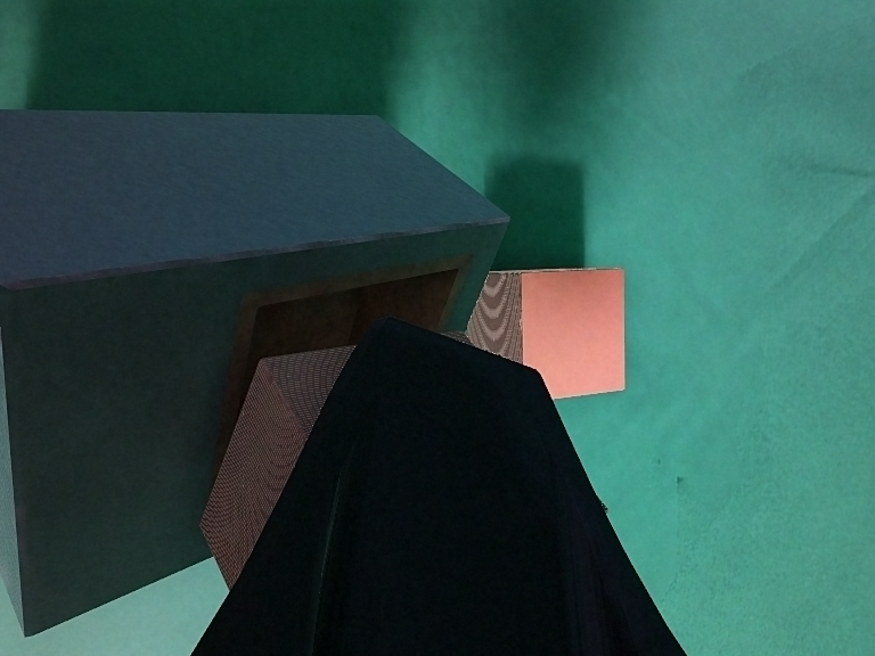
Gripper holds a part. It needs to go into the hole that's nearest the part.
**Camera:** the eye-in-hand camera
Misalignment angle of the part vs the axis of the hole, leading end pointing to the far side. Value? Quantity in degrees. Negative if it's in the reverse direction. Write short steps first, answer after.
If it were straight, the part would be seen about 59° from end-on
It's seen about 62° from end-on
Its tail end leans 62 - 59 = 3° to the far side, so its leading end points to the near side
Answer: -3

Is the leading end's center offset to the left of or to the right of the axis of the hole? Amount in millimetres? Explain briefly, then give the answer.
Leading end at [332, 425], hole at [342, 380]
Gap along the axis ≈ 6.9 mm
Pushed straight in, it lands at [304, 391]
Its miss has a component of 35.6 px left
Scale that way ≈ 7.32 px/mm
Offset = 35.6 / 7.32 = 4.9 mm
Answer: 4.9 mm left

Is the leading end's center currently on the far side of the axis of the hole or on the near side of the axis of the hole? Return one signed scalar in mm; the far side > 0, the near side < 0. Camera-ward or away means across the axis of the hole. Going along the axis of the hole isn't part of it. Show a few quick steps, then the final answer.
Leading end at [332, 425], hole at [342, 380]
Gap along the axis ≈ 6.9 mm
Pushed straight in, it lands at [304, 391]
Its miss has a component of 16.1 px to the near side
Scale that way ≈ 3.98 px/mm
Offset = 16.1 / 3.98 = 4.0 mm
Answer: -4.0

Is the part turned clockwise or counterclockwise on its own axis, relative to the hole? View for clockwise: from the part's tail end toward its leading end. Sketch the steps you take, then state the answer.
Across its leading end, its midline runs from [224, 449] to [418, 405]
Matched to the hole, that would run from [223, 455] to [420, 400]
So it's rolled about 4° clockwise
Answer: Clockwise
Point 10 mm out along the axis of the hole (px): [383, 427]
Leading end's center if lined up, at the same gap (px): [370, 412]
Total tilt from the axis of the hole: 7°
